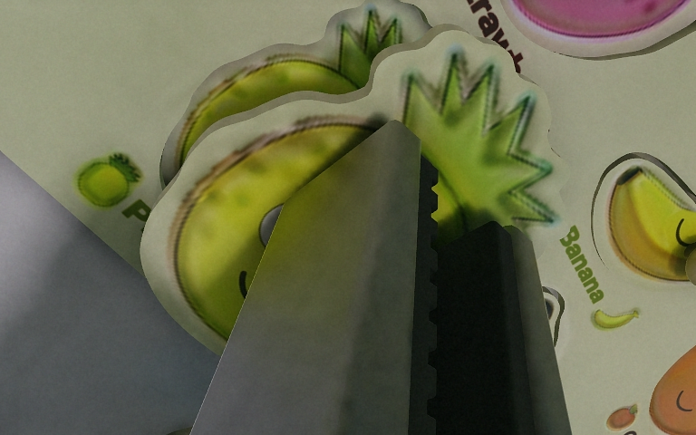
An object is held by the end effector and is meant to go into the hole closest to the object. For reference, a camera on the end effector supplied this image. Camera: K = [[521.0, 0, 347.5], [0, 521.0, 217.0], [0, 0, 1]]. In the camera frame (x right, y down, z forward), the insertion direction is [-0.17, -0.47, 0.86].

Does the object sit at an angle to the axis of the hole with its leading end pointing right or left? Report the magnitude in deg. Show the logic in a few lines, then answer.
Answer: Leading end at (357,227)
10 mm back along its center line: (365,269)
If it were straight, that would be at (371,264)
The difference has a component of 7.3 px left
At about 7.47 px/mm, that's 7.3 / 7.47 = 1.0 mm
Its tail end leans asin(1.0 / 10) = 6° that way, so its leading end points right
Final answer: Right, 6°
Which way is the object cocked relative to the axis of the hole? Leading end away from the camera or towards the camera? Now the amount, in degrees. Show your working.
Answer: If it were straight, the object would be seen about 32° from end-on
It's seen about 35° from end-on
Its tail end leans 35 - 32 = 3° away from the camera, so its leading end points towards the camera
Final answer: Towards, 3°
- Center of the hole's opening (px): (327,160)
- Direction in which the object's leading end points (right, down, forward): [-0.10, -0.55, 0.83]
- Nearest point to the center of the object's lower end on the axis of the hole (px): (354,231)
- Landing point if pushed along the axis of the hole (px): (329,156)
